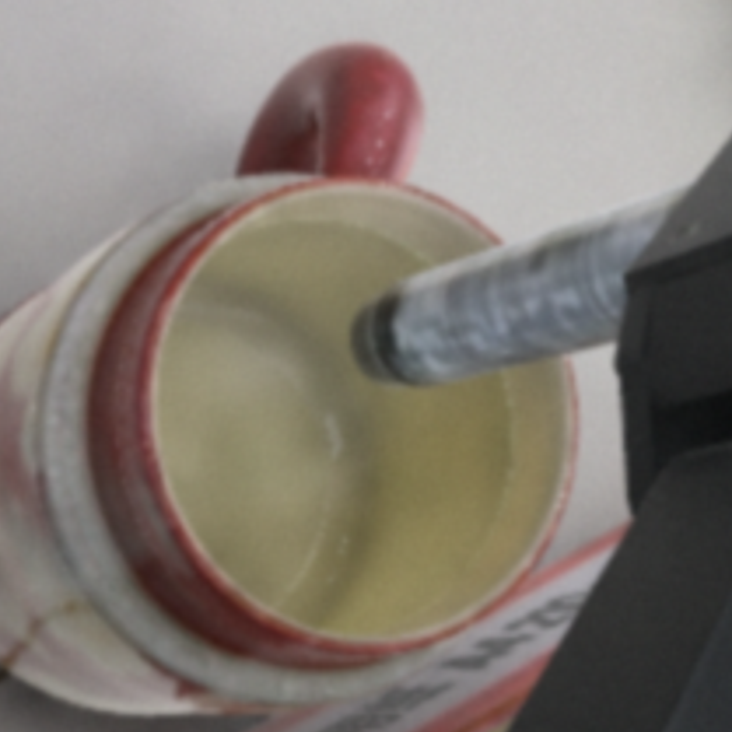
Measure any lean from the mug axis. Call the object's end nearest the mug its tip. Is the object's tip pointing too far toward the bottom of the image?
No

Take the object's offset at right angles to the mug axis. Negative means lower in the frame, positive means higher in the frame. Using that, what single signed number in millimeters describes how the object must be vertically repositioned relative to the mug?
-9.3 mm

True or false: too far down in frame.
False

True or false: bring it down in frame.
True
